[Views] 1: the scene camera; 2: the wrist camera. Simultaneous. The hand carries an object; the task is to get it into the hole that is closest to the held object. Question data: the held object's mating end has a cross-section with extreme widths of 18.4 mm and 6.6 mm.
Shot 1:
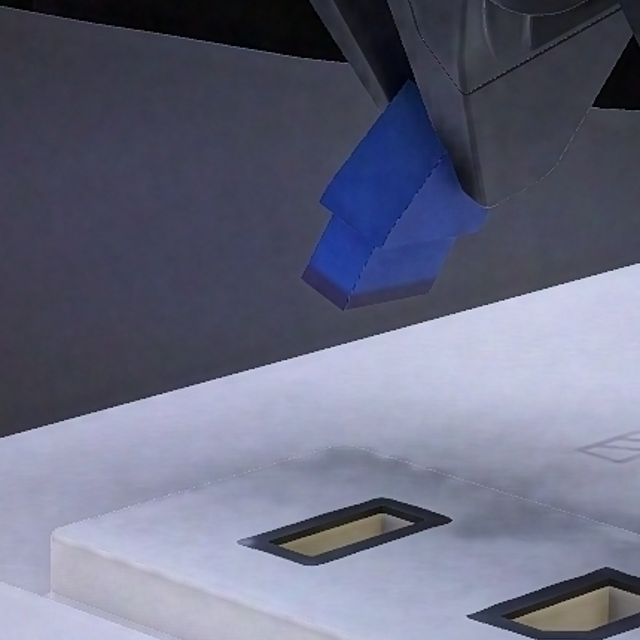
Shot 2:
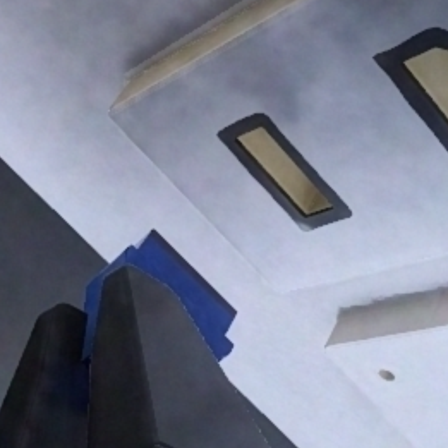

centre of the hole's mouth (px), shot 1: [347, 530]
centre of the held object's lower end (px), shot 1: [365, 286]
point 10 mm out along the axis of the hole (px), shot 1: [348, 448]
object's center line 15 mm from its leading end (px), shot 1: [420, 177]
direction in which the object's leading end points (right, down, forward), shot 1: [-0.43, 0.80, 0.41]
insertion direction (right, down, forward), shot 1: [-0.02, 0.94, 0.33]
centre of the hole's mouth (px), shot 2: [283, 174]
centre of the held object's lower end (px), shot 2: [182, 282]
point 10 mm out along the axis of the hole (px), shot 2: [258, 215]
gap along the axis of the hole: 28 mm
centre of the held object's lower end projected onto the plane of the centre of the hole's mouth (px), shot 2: [259, 158]
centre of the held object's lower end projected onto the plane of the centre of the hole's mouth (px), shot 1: [362, 518]

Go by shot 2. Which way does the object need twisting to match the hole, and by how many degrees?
Clockwise, 10°

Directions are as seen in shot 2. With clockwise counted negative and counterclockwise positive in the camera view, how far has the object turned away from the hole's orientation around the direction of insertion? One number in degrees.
+10°

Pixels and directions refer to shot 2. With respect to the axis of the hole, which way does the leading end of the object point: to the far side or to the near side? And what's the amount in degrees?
far side, 25°

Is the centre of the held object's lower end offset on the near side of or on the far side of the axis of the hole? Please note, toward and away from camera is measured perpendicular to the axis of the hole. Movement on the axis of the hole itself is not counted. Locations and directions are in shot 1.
far side

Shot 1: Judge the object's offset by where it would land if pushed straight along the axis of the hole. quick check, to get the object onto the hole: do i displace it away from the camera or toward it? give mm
toward the camera, 5 mm
